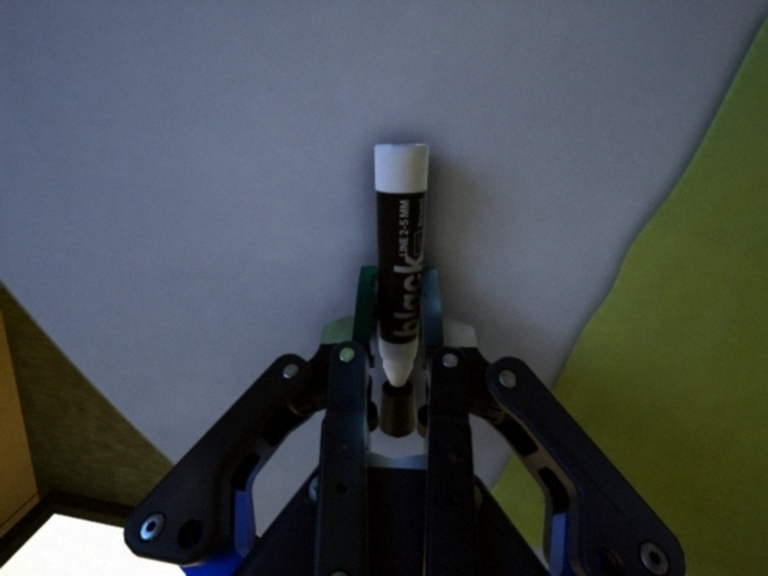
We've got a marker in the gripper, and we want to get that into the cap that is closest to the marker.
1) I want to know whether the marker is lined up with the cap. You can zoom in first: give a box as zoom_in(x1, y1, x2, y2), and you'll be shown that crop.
zoom_in(330, 290, 460, 420)
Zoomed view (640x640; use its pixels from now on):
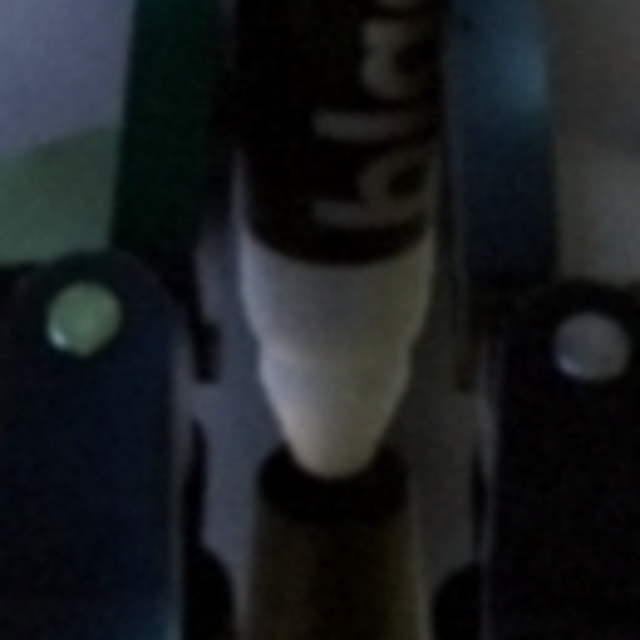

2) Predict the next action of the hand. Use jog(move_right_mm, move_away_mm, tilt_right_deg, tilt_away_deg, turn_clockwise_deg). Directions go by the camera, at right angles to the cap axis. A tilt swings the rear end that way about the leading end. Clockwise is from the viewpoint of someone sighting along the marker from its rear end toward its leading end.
jog(0.1, -1.6, 0, 4, 0)

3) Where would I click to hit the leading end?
[332, 448]

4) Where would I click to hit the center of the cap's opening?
[333, 480]

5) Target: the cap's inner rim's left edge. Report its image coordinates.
[260, 478]

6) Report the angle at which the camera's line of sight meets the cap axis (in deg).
52°

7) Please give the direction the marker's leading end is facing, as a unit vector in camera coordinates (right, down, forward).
[0.01, 0.90, 0.43]

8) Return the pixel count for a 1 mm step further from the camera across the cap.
6.4

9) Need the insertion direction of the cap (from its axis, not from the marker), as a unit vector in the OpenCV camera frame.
[0.01, 0.93, 0.36]

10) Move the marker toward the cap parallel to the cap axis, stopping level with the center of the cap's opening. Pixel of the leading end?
[332, 470]

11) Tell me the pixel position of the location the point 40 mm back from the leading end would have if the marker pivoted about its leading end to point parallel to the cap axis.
[336, 87]

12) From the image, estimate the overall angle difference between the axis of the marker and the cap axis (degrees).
4°
